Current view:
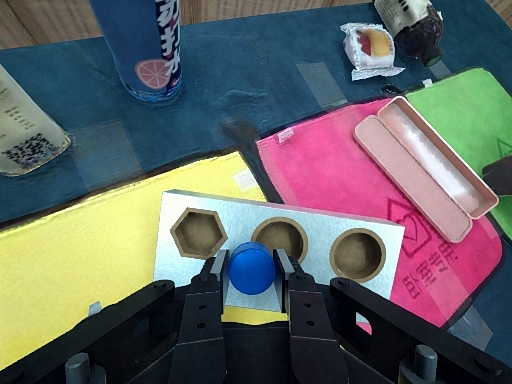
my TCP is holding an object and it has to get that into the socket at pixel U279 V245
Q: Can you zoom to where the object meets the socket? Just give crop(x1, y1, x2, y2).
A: crop(190, 180, 360, 350)
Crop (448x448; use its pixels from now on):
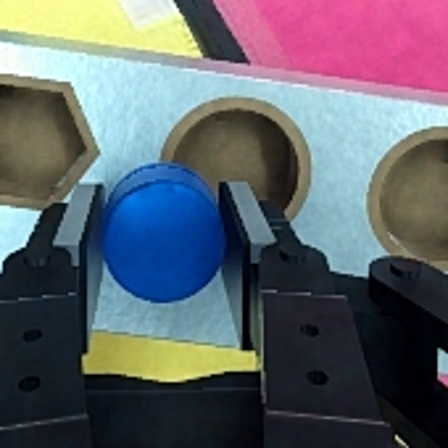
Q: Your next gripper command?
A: Tilt the object's back end 4° farther from the camera, pivoting on its leading end. Shift the object 21.2 mm right and 7.3 mm closer to the camera. Then guide it straight in.
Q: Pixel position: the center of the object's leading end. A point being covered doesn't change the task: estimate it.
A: (161, 218)
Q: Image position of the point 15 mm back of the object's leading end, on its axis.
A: (162, 240)
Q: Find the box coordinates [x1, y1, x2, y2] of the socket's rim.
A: [171, 109, 298, 233]
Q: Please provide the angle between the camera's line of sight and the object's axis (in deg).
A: 19°
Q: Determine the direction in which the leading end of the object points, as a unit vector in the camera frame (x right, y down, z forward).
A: [-0.03, -0.02, 1.00]
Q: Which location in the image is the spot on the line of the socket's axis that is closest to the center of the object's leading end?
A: (238, 178)
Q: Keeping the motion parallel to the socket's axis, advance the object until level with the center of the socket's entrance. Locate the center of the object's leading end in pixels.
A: (161, 211)
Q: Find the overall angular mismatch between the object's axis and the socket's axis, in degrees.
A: 5°
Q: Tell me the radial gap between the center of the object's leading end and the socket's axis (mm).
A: 22.4 mm
